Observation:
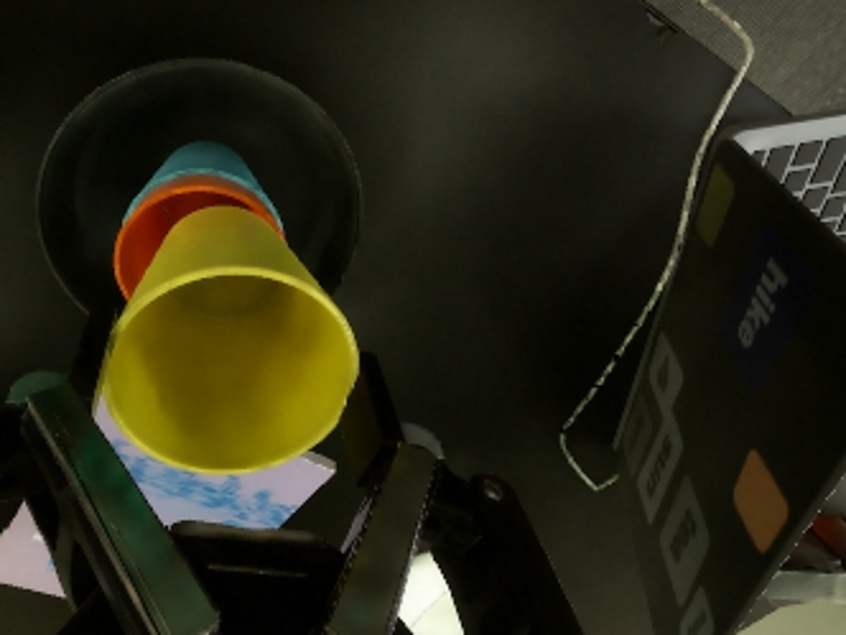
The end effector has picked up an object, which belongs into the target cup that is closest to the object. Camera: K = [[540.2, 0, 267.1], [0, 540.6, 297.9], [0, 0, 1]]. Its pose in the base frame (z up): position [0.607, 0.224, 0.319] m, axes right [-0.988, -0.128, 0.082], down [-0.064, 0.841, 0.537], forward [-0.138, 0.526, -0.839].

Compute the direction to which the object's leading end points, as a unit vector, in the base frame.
[0.02, 0.06, -1.00]

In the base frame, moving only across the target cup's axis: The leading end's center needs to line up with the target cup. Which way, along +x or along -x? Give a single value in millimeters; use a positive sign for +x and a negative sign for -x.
8.4

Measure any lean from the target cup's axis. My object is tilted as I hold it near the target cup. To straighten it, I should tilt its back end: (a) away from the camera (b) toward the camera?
a

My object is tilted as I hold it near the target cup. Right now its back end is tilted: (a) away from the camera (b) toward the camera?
b

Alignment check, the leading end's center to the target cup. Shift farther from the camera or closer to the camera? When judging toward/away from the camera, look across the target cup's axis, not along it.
farther

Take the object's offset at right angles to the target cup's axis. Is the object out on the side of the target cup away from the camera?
No

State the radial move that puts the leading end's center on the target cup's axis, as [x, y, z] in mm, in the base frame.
[8.4, 5.8, 0.0]

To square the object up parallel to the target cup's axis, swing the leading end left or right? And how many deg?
1° right

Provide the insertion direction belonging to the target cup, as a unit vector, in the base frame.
[0.00, 0.00, -1.00]

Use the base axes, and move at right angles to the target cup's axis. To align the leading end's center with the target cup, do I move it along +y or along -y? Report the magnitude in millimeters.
5.8 mm +y
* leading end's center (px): (222, 264)
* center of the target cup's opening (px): (202, 269)
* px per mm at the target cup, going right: 2.2
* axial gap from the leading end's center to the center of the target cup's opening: 5.2 mm
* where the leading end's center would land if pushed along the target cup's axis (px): (222, 258)
